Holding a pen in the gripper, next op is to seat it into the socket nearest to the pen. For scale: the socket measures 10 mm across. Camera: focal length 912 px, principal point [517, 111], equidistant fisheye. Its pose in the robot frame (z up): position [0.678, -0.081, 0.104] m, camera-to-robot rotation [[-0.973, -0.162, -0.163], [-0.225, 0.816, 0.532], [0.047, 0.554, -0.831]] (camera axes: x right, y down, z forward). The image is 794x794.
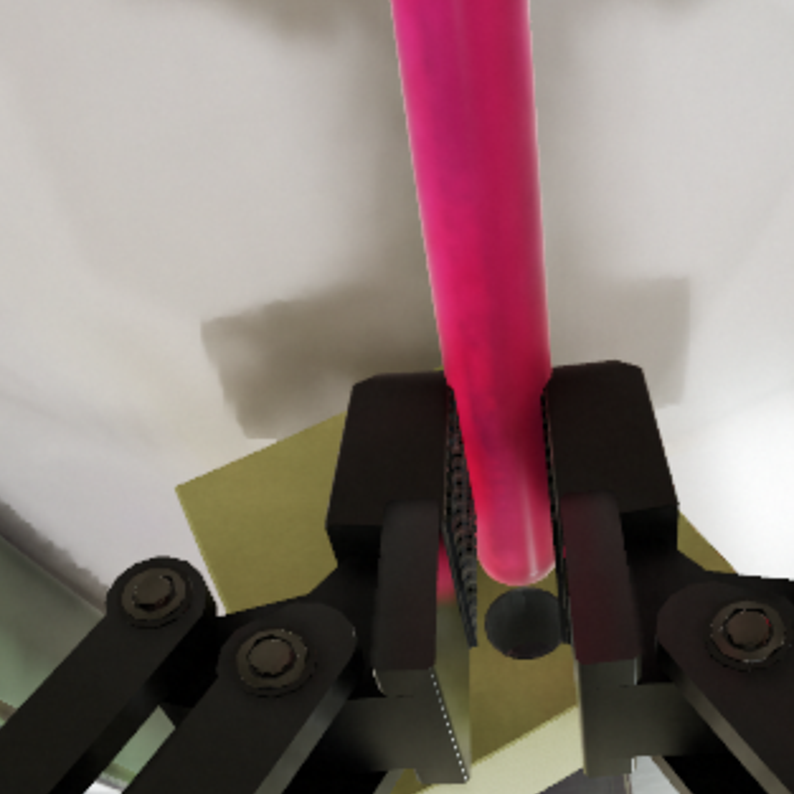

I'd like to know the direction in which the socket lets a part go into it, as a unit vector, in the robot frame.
[-0.28, 0.96, 0.00]

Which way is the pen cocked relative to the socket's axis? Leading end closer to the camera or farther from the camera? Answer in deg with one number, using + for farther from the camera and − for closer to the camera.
-5

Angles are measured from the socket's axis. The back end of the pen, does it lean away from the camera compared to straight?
Yes

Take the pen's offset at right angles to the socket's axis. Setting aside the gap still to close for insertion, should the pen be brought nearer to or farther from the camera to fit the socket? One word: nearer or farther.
farther

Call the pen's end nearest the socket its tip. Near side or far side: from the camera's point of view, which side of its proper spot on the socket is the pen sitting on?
Near side

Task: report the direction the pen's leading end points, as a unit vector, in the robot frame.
[-0.28, 0.95, 0.09]

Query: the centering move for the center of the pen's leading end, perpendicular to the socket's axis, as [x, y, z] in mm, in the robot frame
[0.4, 0.1, -3.9]
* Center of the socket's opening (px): [526, 622]
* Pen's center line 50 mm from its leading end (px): [474, 155]
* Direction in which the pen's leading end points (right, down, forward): [0.06, 0.88, 0.48]
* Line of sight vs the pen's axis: 33°
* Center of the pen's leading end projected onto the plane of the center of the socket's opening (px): [531, 648]
